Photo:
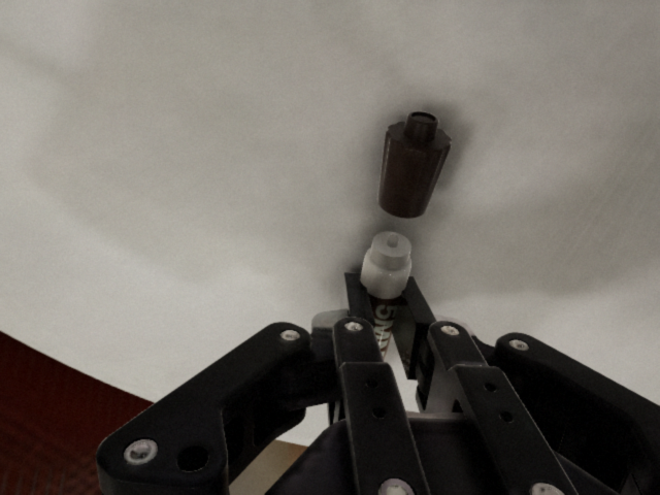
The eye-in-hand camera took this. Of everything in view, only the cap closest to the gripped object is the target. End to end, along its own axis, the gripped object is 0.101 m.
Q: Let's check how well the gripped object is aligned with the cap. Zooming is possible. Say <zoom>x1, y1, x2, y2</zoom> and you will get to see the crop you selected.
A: <zoom>300, 150, 490, 340</zoom>
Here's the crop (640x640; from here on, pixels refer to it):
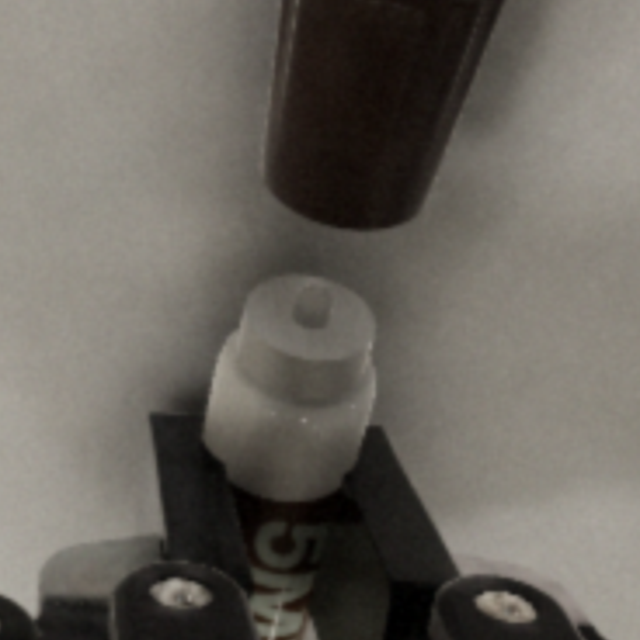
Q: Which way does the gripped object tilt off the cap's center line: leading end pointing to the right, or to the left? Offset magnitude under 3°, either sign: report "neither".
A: neither
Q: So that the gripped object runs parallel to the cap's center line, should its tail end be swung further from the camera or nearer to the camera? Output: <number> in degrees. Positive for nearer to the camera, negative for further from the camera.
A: 1
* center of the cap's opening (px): (343, 182)
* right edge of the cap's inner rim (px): (420, 199)
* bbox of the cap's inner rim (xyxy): [267, 139, 419, 227]
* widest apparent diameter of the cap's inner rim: 155 px
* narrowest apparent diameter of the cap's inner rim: 83 px
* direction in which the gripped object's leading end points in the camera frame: [0.09, -0.75, -0.65]
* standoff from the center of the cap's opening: 1.3 cm
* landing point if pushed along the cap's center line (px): (343, 181)
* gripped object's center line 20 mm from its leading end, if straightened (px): (281, 430)
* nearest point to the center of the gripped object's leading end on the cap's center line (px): (317, 287)
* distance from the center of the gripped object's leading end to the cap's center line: 0.0 cm
